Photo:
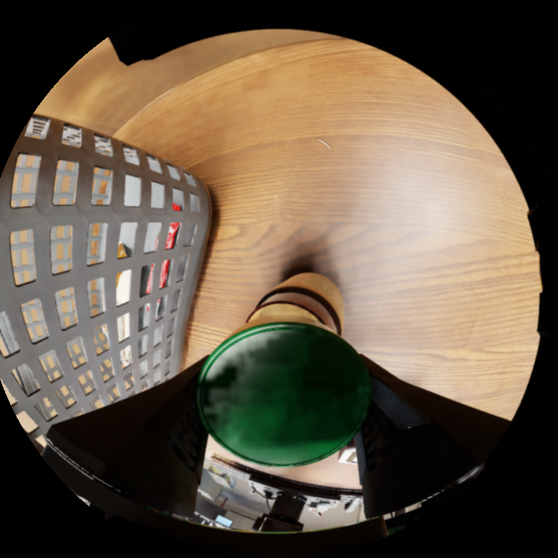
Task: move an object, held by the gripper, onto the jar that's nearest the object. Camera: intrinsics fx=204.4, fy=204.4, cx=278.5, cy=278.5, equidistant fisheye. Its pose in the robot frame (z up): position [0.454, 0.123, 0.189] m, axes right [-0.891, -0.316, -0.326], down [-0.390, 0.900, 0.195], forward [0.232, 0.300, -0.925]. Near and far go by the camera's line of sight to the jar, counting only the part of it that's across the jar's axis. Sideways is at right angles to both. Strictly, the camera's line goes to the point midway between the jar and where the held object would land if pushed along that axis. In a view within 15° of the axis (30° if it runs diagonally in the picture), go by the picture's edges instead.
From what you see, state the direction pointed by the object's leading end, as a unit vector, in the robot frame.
[0.21, 0.36, -0.91]
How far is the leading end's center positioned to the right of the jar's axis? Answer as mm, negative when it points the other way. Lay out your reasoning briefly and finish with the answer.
Leading end at (283, 387), jar at (285, 346)
Gap along the axis ≈ 37.6 mm
Pushed straight on, it lands at (302, 347)
Its miss has a component of 15.6 px right
Scale that way ≈ 1.64 px/mm
Offset = 15.6 / 1.64 = 9.5 mm
Answer: 9.5
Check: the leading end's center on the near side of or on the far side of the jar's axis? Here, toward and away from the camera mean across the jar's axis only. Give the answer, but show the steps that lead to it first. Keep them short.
Leading end at (283, 387), jar at (285, 346)
Gap along the axis ≈ 37.6 mm
Pushed straight on, it lands at (302, 347)
Its miss has a component of 7.0 px to the near side
Scale that way ≈ 1.36 px/mm
Offset = 7.0 / 1.36 = 5.1 mm
Answer: near side
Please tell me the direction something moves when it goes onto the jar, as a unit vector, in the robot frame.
[0.00, 0.00, -1.00]
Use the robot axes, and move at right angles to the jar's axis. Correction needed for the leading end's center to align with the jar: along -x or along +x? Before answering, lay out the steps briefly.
Move right ≈ -9.6 mm, along [-1.00, 0.05, 0.00]
Move to the far side ≈ 5.2 mm, along [0.05, 1.00, 0.00]
x: -9.6 × -1.0 + 5.2 × 0.05 = 9.9 mm
Answer: +x
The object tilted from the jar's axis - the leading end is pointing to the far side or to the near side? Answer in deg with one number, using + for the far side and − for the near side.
22
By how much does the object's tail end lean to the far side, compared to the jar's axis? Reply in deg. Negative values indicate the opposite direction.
-22
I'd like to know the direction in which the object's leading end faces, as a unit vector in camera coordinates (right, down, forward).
[-0.01, 0.07, 1.00]
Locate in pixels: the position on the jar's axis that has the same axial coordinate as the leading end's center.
(261, 383)
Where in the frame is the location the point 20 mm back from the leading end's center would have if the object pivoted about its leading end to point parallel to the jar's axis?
(266, 418)
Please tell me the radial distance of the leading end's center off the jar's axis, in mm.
10.9 mm
